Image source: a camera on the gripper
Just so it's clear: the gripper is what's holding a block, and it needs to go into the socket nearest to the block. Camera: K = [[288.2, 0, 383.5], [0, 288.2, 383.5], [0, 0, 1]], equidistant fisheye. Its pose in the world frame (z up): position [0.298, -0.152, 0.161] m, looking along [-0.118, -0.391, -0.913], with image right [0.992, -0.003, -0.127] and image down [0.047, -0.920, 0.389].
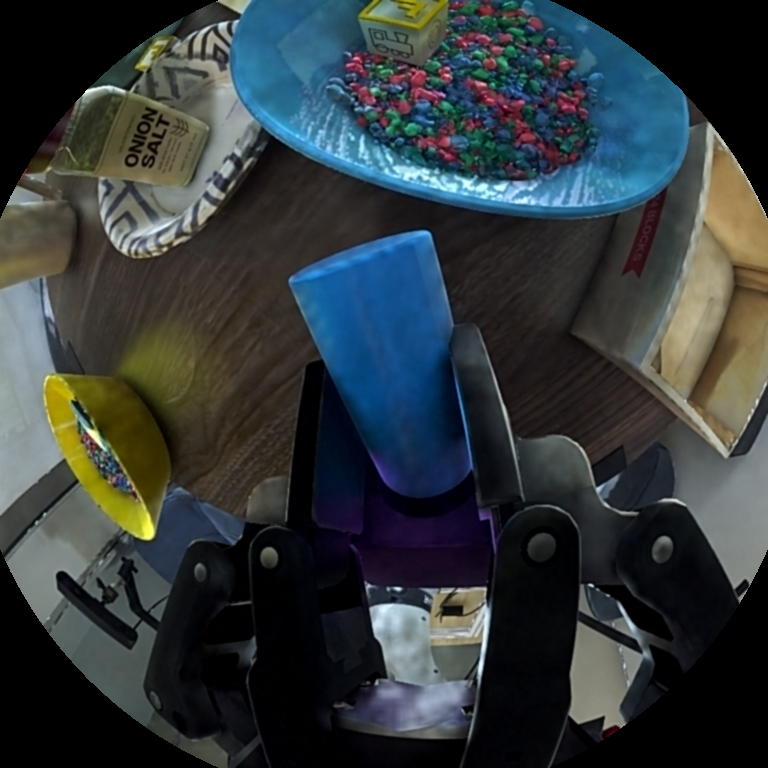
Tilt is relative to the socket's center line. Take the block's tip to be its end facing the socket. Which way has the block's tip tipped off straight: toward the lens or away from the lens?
Toward the lens, by 2.9°.
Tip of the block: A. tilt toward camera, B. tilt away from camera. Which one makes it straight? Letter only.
B
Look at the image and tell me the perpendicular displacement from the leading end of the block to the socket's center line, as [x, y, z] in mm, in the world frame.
[0.0, -0.7, 2.8]
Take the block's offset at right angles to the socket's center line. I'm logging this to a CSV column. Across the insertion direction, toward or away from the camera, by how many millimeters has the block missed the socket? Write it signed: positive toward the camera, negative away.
-2.8
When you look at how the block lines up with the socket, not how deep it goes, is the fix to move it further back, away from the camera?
No
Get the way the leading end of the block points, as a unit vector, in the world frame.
[0.28, -0.94, -0.20]
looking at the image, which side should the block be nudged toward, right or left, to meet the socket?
left
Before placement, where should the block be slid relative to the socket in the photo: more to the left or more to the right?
It should be slid more to the left.
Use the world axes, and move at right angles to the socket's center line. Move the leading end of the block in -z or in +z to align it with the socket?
+z
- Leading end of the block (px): (426, 457)
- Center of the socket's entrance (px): (428, 469)
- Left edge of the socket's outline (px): (377, 484)
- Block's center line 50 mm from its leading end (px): (372, 295)
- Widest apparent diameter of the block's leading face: 98 px
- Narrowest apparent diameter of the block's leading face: 72 px
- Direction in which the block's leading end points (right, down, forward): [0.30, 0.80, 0.52]
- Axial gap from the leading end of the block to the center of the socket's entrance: 0.0024 m
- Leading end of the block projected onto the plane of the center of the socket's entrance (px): (428, 462)
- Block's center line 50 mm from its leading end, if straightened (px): (375, 297)
